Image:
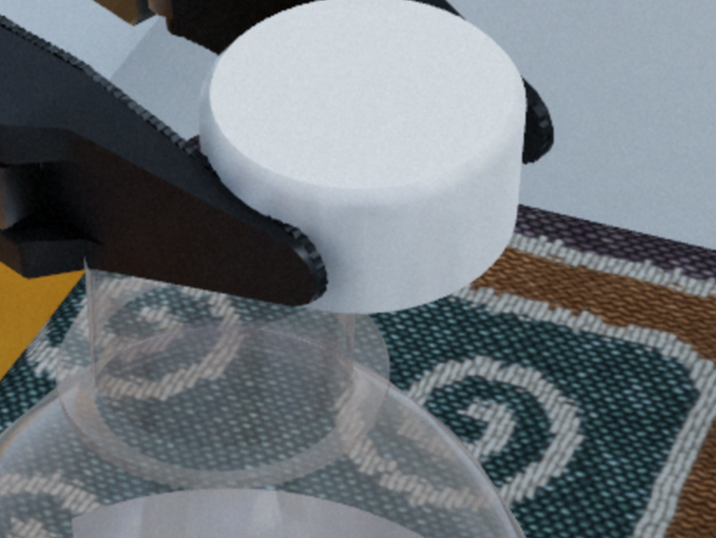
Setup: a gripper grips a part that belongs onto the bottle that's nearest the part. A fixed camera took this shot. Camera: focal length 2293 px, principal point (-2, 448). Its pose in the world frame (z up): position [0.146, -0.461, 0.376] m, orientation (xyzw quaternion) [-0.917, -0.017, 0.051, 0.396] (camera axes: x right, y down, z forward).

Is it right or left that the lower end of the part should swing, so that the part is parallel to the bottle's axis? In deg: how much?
1° left
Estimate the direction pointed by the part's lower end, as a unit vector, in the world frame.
[0.02, 0.08, -1.00]
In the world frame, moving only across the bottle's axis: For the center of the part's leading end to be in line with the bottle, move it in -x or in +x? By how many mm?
15 mm -x
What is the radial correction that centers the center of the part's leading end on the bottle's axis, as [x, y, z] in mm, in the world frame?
[-14.7, -0.9, 0.0]
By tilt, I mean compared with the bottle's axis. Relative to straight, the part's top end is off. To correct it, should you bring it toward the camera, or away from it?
away
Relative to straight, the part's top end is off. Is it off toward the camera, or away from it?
toward
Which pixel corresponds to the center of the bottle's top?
(219, 357)
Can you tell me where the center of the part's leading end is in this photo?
(358, 204)
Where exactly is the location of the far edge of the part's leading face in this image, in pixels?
(356, 105)
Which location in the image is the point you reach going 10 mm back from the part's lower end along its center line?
(360, 130)
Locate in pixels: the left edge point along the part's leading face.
(203, 207)
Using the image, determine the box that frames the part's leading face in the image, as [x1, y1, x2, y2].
[203, 105, 516, 313]
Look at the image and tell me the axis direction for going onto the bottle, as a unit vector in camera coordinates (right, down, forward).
[0.08, 0.73, 0.68]
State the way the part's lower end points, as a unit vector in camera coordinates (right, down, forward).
[0.10, 0.67, 0.74]
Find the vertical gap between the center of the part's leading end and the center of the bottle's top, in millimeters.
20
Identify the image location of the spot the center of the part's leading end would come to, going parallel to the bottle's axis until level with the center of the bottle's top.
(353, 350)
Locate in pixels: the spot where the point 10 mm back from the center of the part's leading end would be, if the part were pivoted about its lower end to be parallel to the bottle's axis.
(361, 125)
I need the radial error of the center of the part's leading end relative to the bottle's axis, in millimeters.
15
